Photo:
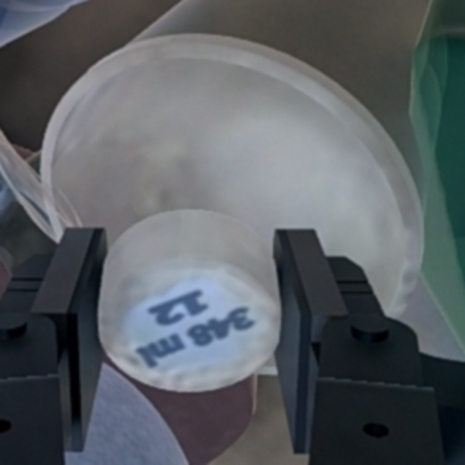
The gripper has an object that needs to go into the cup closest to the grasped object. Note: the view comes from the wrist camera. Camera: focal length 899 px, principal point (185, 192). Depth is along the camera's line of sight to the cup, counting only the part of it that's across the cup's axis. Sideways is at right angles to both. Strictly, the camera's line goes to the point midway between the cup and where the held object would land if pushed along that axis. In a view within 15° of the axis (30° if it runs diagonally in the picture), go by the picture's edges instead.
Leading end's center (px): (189, 277)
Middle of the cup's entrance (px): (216, 227)
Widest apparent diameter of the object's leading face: 174 px
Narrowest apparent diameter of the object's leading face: 133 px
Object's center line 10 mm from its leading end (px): (189, 316)
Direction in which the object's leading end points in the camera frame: [0.00, -0.57, 0.82]
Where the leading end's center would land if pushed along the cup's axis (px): (217, 228)
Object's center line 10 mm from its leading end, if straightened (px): (167, 314)

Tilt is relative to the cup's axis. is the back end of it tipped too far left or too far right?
right

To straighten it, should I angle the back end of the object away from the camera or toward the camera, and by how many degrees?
Away from the camera, 9 degrees

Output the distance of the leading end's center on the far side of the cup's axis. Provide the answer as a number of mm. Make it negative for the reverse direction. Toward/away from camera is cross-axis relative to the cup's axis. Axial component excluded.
0

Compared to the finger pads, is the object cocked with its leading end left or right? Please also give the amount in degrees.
1 deg left
